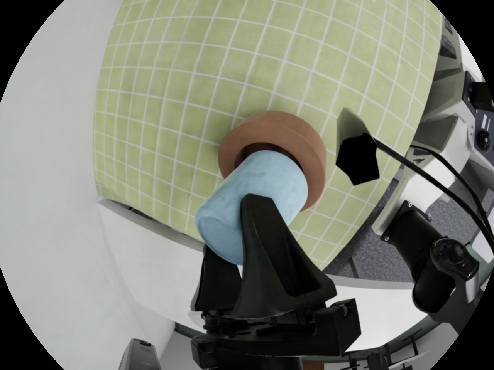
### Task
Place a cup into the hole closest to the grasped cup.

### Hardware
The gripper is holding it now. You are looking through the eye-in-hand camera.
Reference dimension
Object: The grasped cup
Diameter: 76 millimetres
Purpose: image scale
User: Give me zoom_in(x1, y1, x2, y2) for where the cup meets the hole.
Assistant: zoom_in(190, 120, 380, 310)
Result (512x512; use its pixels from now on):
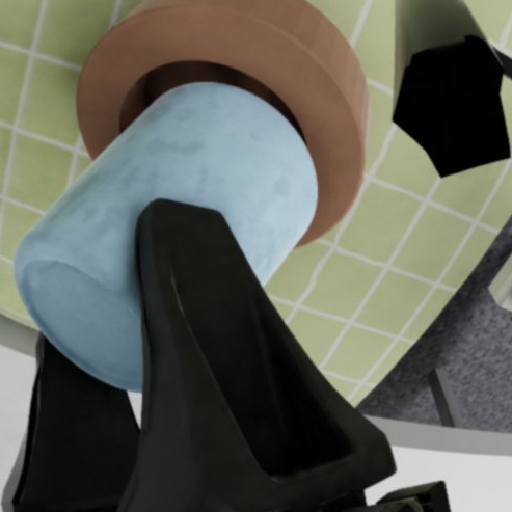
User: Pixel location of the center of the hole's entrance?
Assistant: (209, 150)
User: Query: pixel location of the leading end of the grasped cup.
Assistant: (220, 177)
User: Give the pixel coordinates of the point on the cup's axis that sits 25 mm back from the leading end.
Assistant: (189, 212)
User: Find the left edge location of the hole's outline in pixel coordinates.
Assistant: (120, 106)
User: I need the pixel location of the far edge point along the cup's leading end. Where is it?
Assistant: (186, 236)
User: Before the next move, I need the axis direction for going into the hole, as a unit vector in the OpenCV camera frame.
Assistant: [0.40, -0.63, 0.67]
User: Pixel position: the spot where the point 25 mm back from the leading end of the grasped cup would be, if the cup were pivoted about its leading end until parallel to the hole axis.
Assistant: (198, 223)
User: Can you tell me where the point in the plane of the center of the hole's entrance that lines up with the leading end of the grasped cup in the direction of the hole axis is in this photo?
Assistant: (227, 164)
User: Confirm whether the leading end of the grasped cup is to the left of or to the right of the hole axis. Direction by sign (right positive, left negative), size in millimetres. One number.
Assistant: 8.6
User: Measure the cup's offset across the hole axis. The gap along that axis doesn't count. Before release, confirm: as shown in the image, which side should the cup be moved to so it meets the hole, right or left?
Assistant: Left
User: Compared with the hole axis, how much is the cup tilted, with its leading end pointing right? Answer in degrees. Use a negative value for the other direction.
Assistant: 10
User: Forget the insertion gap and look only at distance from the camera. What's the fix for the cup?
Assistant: Move it toward the camera.
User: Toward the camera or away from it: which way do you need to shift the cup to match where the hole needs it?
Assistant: Toward
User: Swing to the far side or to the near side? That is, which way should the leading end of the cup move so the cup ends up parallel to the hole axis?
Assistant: near side
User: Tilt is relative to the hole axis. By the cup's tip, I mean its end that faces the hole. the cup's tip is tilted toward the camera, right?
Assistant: no
